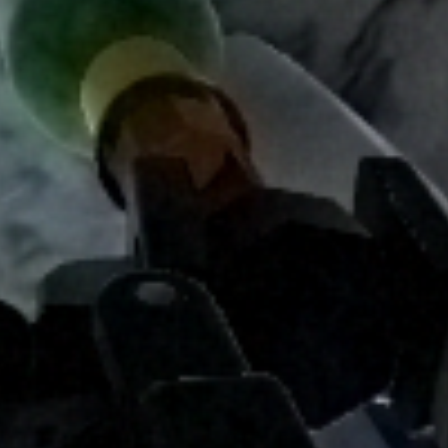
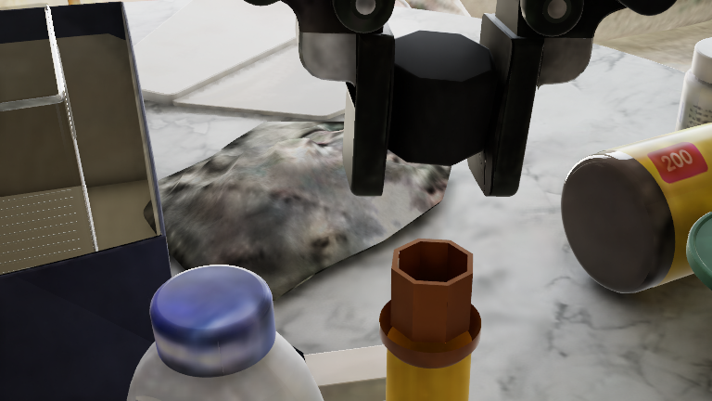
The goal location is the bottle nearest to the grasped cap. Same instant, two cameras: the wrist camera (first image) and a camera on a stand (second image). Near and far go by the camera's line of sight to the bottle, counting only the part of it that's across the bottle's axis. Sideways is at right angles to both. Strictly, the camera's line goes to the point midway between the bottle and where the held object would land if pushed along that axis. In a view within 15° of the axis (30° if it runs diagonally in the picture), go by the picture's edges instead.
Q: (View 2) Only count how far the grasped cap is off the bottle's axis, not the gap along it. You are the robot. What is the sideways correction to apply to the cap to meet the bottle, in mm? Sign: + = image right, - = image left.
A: +2 mm
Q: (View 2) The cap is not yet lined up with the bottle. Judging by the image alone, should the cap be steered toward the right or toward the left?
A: Toward the right
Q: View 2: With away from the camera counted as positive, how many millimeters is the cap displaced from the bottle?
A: -2 mm
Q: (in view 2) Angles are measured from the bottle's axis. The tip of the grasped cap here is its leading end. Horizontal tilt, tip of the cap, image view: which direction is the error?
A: Left
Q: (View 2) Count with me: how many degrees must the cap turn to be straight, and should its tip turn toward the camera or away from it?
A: 6 degrees, toward the camera.
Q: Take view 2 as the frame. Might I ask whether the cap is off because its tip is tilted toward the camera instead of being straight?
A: No
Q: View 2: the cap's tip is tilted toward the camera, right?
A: no
